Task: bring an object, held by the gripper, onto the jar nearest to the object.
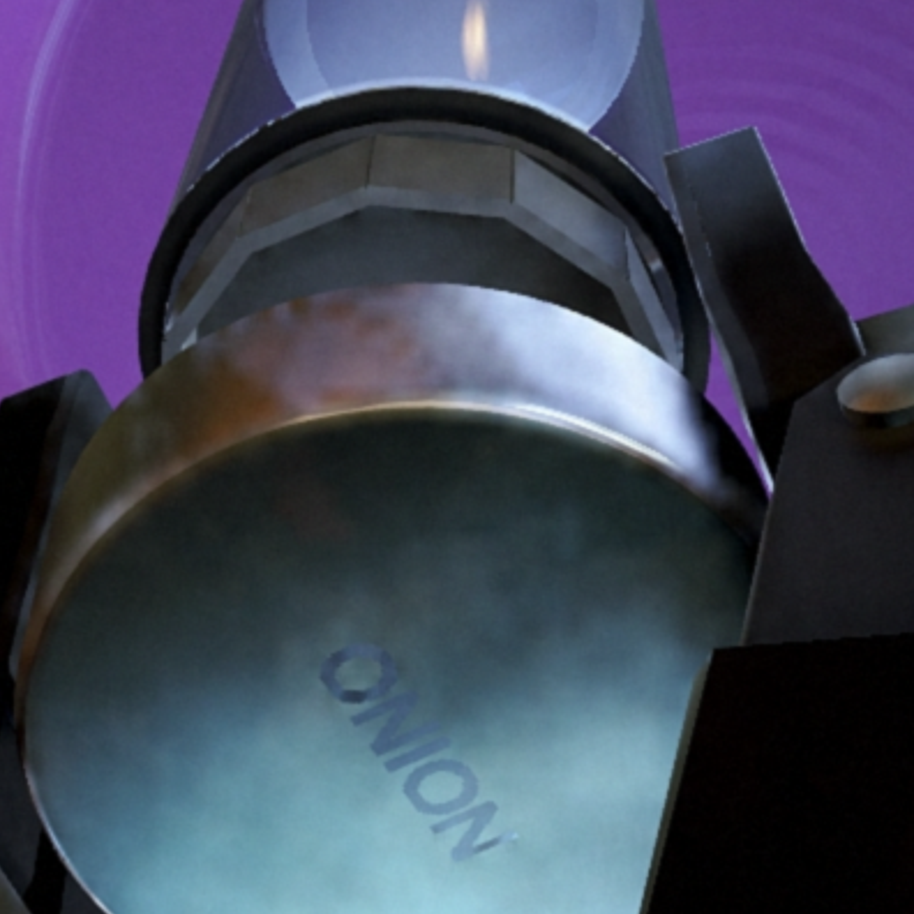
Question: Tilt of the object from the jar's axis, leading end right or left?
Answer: left

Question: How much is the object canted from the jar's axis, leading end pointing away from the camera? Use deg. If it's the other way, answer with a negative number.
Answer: 0.9

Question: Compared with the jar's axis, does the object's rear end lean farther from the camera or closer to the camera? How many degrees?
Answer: 0.9° closer

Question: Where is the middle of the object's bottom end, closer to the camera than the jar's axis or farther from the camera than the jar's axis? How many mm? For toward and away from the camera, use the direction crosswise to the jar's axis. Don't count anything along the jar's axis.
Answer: 3.6 mm closer
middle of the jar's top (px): (413, 425)
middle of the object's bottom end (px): (411, 610)
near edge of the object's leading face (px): (440, 280)
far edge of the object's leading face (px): (386, 886)
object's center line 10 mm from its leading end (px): (415, 717)
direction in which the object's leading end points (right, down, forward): [0.02, -0.49, 0.87]
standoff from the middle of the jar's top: 27.1 mm
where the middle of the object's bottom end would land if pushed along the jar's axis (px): (430, 382)
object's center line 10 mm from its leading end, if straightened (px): (402, 718)
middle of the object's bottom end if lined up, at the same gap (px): (392, 658)
